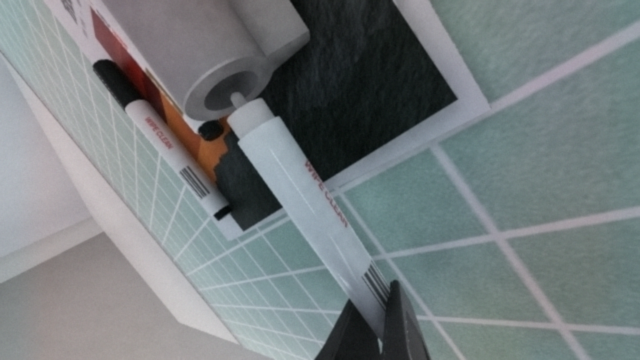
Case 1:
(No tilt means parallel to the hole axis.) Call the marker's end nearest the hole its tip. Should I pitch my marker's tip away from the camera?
Yes.
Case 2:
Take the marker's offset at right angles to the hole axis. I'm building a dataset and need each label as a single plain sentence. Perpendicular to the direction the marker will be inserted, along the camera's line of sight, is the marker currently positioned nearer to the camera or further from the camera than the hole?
It is positioned nearer to the camera.
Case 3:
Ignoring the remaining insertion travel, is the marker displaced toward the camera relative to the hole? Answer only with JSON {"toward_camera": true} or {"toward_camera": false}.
{"toward_camera": true}
